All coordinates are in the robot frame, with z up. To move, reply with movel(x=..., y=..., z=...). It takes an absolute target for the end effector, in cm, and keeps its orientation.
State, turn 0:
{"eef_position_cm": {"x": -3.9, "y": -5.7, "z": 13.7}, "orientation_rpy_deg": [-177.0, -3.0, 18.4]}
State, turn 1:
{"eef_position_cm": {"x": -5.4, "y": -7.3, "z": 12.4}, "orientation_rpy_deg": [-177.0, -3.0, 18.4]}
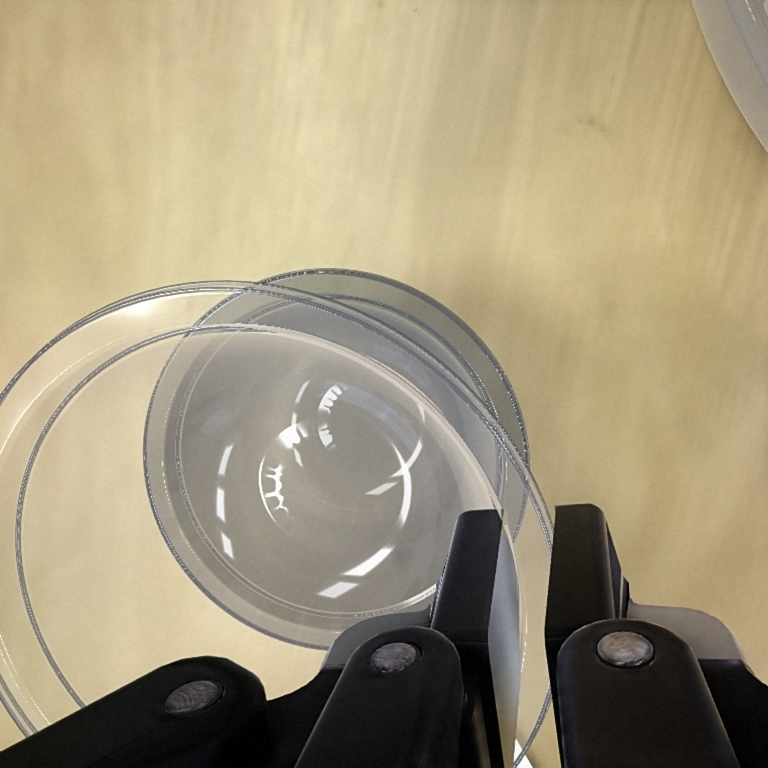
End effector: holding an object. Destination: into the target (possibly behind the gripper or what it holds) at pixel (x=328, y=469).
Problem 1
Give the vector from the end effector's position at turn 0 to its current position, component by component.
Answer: {"x": -1.5, "y": -1.6, "z": -1.3}
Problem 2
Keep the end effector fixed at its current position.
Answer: movel(x=-5.4, y=-7.3, z=12.4)
